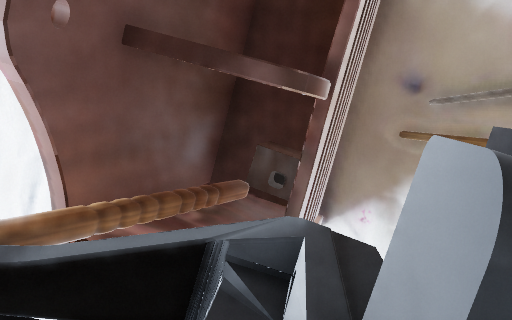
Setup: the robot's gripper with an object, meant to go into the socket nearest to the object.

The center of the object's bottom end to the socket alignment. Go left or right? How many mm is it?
8.8 mm right
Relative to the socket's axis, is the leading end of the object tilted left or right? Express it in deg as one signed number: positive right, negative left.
8.4
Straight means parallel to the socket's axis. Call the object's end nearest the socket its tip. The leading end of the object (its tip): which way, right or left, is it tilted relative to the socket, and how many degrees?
Right, 8.4°
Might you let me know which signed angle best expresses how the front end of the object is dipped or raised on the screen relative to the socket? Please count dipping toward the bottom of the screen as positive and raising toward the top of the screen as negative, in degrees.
+3.0°
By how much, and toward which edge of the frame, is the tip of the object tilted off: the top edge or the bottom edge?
3.0° toward the bottom edge
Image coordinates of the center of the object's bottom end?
[241, 188]
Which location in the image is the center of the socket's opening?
[276, 179]
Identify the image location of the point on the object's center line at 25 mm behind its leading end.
[215, 194]
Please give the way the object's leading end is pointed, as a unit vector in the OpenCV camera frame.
[0.38, -0.03, 0.93]
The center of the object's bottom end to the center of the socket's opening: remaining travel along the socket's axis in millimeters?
Unclear when looking along the axis: about 27 to 52 mm. A look from the side would settle it.
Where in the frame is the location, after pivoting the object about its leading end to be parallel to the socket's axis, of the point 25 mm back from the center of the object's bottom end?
[224, 198]
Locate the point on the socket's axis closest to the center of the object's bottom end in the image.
[261, 189]
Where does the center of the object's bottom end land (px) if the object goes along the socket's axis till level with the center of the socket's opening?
[259, 179]
